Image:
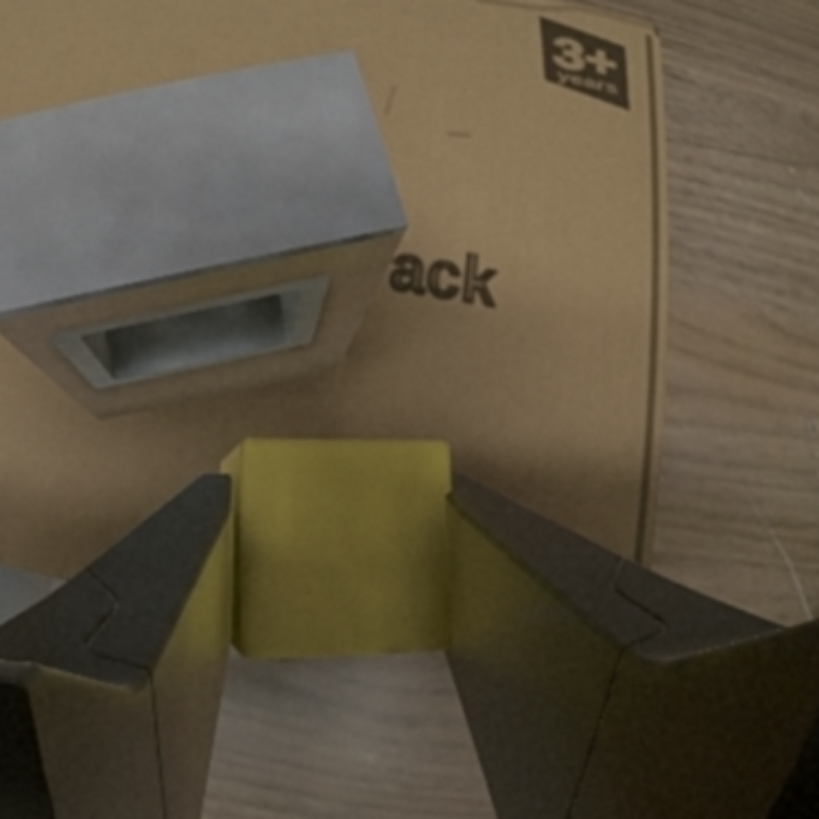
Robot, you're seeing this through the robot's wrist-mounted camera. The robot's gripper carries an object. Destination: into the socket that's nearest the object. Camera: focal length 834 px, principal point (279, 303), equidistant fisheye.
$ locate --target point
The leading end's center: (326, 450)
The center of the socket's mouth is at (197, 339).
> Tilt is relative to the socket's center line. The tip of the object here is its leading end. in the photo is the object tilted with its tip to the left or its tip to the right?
right
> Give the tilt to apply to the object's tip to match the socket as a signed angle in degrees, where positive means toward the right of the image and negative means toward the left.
-13°
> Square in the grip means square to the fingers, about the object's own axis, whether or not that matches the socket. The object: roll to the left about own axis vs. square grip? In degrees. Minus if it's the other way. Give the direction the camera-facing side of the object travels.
-8
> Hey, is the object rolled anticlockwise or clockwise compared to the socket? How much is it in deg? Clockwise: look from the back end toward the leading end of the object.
7 deg clockwise
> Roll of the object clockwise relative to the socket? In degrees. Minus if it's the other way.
+7
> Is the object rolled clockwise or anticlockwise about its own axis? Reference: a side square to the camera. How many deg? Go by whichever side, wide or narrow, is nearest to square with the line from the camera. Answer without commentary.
13 deg clockwise
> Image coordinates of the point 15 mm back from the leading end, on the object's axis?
(326, 565)
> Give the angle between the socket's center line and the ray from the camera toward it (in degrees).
76
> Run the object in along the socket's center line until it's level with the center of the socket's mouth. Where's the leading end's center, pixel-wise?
(293, 318)
